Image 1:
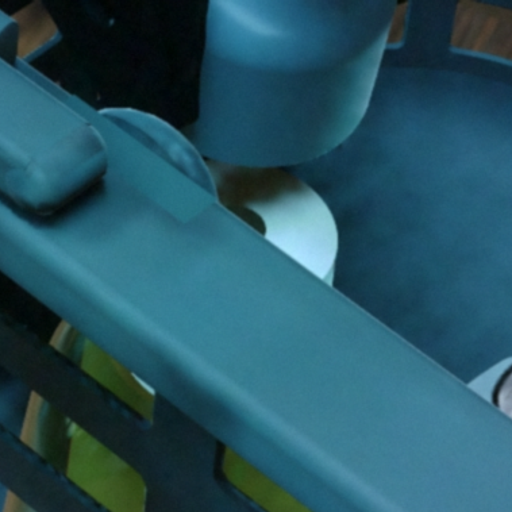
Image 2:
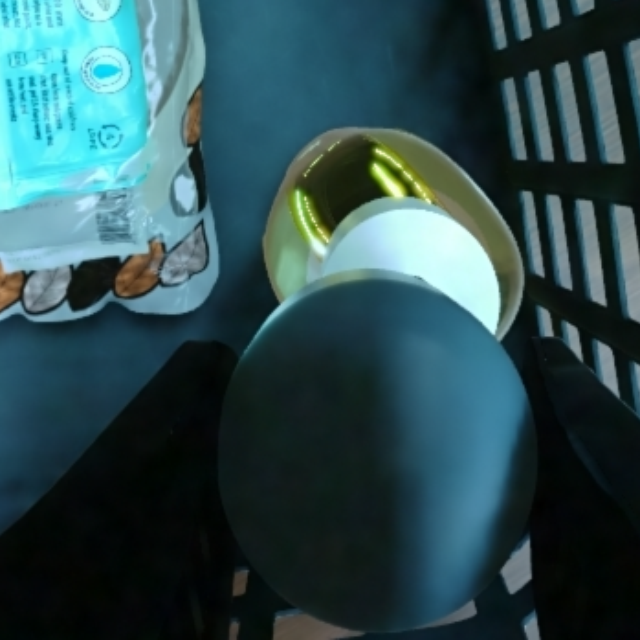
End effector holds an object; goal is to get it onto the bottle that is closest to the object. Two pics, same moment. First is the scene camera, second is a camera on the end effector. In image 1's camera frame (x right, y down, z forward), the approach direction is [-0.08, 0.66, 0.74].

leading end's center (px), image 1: [245, 67]
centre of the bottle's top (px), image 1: [237, 227]
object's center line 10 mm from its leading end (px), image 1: [258, 18]
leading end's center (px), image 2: [370, 407]
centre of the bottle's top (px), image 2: [409, 302]
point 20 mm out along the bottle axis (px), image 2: [421, 333]
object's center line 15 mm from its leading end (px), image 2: [374, 435]
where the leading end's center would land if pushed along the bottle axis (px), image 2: [366, 364]
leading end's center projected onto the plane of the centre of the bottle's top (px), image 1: [231, 166]

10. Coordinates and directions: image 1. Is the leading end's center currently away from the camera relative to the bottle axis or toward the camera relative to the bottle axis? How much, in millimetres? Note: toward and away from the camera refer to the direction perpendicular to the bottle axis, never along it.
11.2 mm away

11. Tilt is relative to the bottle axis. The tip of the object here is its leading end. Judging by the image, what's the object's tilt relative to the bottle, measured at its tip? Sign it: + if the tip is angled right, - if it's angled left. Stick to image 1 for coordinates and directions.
-5°

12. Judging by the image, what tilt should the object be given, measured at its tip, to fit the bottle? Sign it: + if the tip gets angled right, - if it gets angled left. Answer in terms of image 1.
5°

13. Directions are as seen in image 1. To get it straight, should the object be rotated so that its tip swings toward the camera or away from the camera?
Toward the camera

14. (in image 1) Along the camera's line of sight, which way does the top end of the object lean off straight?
Toward the camera

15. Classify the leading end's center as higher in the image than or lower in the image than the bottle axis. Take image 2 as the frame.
lower

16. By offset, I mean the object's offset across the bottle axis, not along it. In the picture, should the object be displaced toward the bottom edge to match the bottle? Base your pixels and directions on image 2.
No

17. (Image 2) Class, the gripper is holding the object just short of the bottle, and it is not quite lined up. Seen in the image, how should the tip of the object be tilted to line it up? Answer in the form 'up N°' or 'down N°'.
up 7°

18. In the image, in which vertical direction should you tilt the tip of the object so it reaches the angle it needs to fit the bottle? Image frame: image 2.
Up
